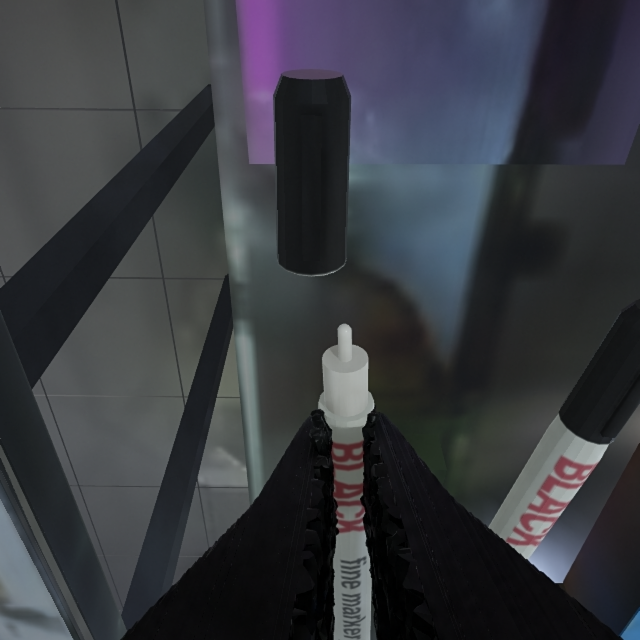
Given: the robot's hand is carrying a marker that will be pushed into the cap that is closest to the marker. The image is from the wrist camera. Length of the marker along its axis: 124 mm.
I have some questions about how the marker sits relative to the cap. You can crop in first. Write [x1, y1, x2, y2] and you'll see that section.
[200, 220, 490, 510]
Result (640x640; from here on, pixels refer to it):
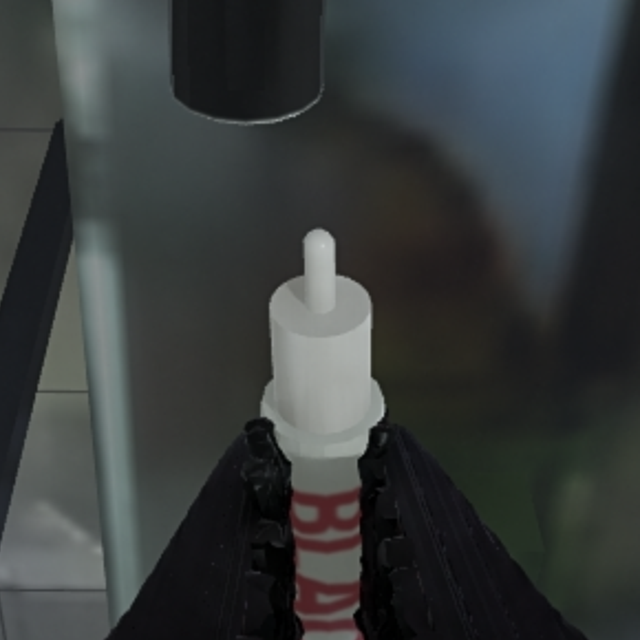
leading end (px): (318, 231)
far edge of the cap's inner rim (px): (249, 61)
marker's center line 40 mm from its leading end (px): (327, 593)
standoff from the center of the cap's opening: 9.3 mm
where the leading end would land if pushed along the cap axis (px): (323, 114)
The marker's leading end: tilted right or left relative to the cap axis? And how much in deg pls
left, 3°
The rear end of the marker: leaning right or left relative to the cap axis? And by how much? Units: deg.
right, 3°
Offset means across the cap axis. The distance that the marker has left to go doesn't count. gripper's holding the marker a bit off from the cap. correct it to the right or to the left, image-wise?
to the left
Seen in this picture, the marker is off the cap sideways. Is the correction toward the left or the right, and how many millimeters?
Toward the left, 5.2 mm
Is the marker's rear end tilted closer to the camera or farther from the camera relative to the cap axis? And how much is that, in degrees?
farther, 1°
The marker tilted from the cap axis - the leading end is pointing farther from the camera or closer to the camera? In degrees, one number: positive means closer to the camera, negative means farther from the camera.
1
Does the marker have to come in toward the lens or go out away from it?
out
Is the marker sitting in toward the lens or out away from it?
in
